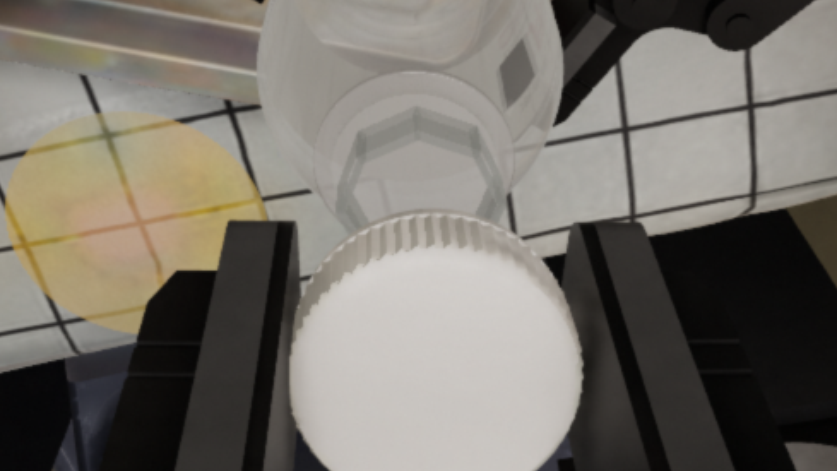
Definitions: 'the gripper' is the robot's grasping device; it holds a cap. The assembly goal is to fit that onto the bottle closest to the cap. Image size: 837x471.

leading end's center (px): (431,334)
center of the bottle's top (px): (421,207)
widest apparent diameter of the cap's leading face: 270 px
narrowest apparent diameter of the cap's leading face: 243 px
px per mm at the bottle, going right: 7.0
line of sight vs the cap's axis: 26°
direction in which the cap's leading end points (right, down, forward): [-0.05, -0.35, 0.94]
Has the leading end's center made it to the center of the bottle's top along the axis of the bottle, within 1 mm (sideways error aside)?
no
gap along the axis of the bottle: 39.1 mm
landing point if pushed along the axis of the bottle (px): (422,166)
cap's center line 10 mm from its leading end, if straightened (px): (434,393)
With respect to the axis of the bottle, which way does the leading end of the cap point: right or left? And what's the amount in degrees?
1° left
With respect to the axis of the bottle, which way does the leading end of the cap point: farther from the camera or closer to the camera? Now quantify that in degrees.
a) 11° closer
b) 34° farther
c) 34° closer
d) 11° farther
d
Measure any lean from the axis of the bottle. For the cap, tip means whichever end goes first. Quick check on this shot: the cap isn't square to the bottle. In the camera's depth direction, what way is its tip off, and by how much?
Away from the camera, 11°
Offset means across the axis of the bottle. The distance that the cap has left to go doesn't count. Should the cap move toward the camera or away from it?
away
